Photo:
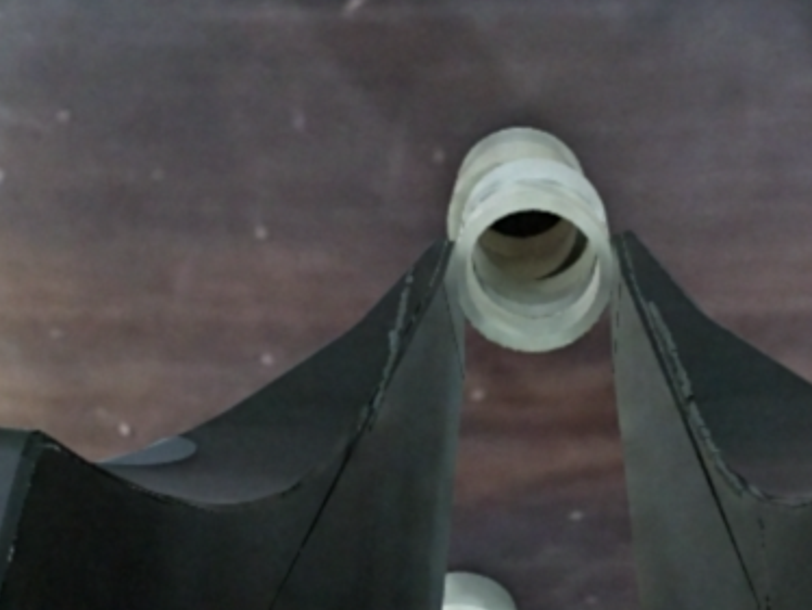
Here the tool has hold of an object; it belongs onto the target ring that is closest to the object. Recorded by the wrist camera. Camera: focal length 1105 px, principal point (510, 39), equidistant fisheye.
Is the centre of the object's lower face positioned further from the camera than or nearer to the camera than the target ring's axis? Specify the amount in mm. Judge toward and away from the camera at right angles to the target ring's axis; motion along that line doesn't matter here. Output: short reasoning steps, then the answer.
Leading end at (534, 258), target ring at (533, 249)
Gap along the axis ≈ 2.2 mm
Pushed straight on, it lands at (534, 252)
Its miss has a component of 3.4 px further from the camera
Scale that way ≈ 6.67 px/mm
Offset = 3.4 / 6.67 = 0.5 mm
Answer: Further, 0.5 mm

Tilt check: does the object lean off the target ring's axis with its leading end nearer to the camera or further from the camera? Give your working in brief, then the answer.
Leading end at (534, 258)
10 mm back along its center line: (532, 274)
If it were straight, that would be at (534, 285)
The difference has a component of 11.1 px nearer to the camera
At about 7.13 px/mm, that's 11.1 / 7.13 = 1.6 mm
Its back end leans asin(1.6 / 10) = 9° that way, so its leading end points further from the camera
Answer: Further

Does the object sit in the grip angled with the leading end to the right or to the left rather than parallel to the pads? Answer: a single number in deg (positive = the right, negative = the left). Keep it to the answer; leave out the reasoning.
0

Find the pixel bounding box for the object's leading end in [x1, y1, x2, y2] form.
[457, 182, 610, 331]

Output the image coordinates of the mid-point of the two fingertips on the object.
(530, 225)

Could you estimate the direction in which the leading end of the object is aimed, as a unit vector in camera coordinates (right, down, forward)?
[0.04, -0.02, 1.00]

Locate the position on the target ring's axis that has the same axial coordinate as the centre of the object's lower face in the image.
(533, 254)
